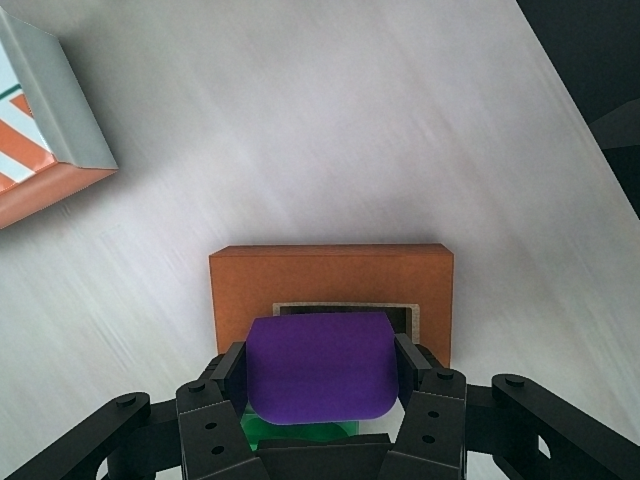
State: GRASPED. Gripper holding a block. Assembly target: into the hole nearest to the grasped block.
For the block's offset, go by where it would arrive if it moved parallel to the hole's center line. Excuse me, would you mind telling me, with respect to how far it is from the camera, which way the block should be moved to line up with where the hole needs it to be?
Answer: Nearer the camera

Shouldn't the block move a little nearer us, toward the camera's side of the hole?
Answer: Yes

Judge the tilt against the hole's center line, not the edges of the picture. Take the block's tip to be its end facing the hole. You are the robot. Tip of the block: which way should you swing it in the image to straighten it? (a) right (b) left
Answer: a

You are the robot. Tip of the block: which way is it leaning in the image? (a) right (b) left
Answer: b

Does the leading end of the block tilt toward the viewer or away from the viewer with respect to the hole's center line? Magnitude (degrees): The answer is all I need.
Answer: 2 deg toward

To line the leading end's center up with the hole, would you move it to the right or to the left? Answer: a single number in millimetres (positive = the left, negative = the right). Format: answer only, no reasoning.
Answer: -11.0

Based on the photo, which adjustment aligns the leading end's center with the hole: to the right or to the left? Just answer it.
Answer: right

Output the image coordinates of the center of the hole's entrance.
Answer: [344, 337]

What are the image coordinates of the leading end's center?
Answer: [321, 341]

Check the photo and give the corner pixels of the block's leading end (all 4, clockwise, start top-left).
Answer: [254, 315], [385, 309], [384, 367], [259, 372]

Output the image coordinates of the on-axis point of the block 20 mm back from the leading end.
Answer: [322, 367]

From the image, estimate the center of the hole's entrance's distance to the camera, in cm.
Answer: 17.3 cm

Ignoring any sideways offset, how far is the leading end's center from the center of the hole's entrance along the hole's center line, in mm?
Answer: 5.1 mm

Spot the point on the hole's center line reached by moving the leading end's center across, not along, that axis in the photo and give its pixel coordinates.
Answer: [344, 342]

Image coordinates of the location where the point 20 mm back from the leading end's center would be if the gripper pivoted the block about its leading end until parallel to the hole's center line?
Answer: [315, 364]

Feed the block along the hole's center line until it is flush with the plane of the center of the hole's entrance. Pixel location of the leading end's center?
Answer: [322, 337]
